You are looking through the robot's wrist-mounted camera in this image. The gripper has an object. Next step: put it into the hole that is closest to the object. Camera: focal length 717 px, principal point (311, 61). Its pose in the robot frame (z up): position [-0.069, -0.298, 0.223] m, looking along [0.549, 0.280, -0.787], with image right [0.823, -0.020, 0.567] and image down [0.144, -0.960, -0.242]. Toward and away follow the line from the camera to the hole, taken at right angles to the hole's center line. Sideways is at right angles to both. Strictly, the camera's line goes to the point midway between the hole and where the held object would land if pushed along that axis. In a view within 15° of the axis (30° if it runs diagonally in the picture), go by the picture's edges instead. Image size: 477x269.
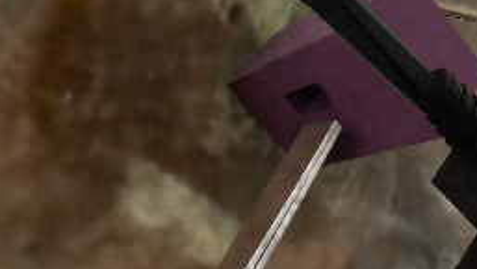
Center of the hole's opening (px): (308, 99)
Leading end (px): (323, 125)
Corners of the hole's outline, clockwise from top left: (283, 95), (317, 82), (335, 104), (301, 116)
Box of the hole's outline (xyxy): [283, 82, 335, 116]
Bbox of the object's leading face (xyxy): [304, 118, 343, 131]
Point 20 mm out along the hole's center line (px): (273, 140)
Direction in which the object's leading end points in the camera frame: [0.45, -0.69, 0.57]
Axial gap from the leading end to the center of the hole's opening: 7 mm
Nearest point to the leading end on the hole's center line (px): (297, 113)
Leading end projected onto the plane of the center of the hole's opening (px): (334, 111)
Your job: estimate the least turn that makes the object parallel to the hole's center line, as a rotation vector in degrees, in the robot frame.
[1, -1, -7]
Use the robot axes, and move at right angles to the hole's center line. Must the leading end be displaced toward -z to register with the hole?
Yes
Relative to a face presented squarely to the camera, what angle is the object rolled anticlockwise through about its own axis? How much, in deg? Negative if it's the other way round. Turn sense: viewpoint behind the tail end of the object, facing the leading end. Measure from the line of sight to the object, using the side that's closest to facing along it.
-33
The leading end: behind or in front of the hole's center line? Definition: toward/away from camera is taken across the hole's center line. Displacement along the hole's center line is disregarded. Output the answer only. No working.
In front
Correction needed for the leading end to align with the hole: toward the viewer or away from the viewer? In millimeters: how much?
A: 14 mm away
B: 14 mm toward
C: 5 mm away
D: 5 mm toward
C
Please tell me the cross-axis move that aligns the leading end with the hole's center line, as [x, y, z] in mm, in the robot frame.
[-5.1, 4.7, -7.2]
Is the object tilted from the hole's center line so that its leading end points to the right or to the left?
Left
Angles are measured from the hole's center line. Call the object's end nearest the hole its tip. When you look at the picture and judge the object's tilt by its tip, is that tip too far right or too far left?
The tip is too far left.
